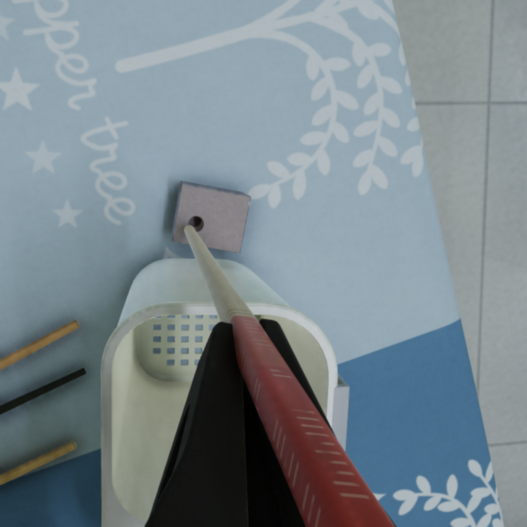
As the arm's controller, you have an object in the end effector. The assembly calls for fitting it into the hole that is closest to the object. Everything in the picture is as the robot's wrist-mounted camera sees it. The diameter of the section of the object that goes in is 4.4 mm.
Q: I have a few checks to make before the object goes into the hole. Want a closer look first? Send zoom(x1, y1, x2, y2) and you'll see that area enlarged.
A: zoom(120, 180, 220, 280)
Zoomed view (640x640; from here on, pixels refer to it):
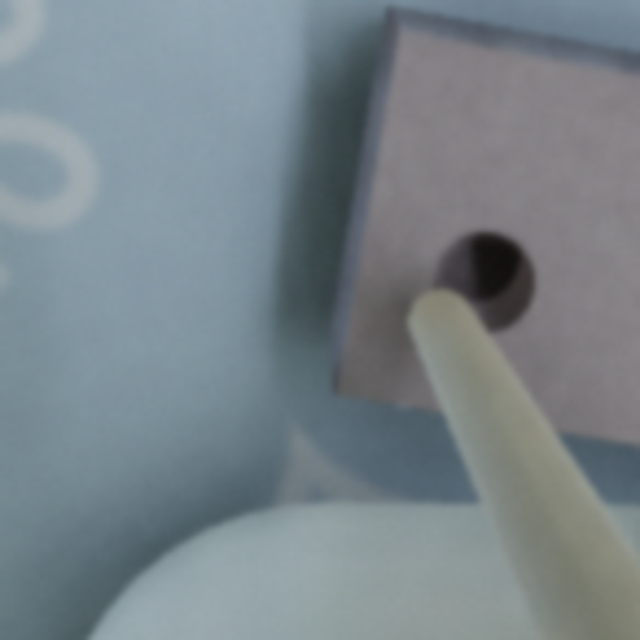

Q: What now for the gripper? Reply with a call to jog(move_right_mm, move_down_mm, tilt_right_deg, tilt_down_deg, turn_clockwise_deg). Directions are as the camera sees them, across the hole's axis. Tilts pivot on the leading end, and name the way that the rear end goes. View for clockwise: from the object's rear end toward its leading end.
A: jog(3.3, -1.3, -2, 0, 0)

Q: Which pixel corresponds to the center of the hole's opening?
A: (484, 282)

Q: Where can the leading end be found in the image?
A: (440, 320)

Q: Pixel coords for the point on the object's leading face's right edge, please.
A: (473, 319)

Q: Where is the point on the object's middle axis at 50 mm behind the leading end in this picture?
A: (501, 435)

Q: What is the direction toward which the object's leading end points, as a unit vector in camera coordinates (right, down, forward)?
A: [-0.18, -0.17, 0.97]

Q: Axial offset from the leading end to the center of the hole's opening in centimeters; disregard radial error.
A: Hard to tell from nearly end-on: roughly 0.00 to 2.20 cm. A side view would help.

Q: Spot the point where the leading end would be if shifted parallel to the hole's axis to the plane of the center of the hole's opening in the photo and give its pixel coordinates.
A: (435, 302)

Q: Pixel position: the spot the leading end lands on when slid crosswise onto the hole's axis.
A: (491, 299)
